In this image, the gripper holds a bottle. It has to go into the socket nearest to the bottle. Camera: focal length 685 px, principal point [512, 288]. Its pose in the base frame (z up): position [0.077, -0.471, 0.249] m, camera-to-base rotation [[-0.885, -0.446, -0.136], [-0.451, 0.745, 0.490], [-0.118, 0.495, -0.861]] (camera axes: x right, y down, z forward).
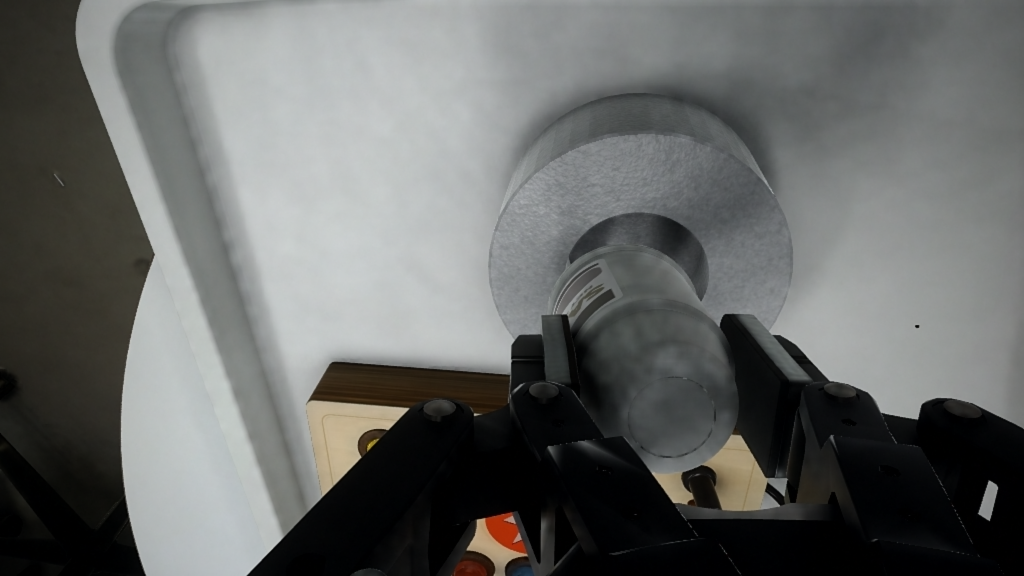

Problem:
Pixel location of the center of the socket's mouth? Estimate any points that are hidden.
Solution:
[636, 277]

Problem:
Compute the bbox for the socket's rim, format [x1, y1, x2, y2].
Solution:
[565, 212, 709, 336]

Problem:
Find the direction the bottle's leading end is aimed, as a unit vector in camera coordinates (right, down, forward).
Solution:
[0.01, -0.24, 0.97]

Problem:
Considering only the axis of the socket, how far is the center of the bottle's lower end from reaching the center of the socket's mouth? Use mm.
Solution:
26.9 mm

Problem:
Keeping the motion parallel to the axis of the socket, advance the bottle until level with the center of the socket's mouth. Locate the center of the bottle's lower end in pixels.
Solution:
[620, 274]

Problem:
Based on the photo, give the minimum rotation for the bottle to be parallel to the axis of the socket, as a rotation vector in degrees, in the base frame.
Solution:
[-17, -2, 0]

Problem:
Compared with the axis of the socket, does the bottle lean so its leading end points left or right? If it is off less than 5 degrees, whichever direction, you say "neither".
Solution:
Left

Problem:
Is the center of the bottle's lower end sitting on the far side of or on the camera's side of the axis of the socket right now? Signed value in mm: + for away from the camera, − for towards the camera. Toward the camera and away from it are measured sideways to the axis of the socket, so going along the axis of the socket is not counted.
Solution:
-1.6

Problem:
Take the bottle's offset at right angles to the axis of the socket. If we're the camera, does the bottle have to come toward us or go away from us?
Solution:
away from us

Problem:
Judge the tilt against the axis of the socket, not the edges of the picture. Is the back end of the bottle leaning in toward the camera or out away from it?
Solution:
toward

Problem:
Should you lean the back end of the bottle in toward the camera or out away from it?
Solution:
away

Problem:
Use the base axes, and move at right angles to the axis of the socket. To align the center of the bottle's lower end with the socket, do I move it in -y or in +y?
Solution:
-y

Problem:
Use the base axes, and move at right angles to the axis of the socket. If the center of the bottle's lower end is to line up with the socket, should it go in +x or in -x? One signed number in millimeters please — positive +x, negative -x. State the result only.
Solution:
-5.0

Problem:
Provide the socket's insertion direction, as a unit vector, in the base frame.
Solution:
[0.00, 0.00, -1.00]

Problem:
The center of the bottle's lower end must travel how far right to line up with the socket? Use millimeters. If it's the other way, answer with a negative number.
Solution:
5.0
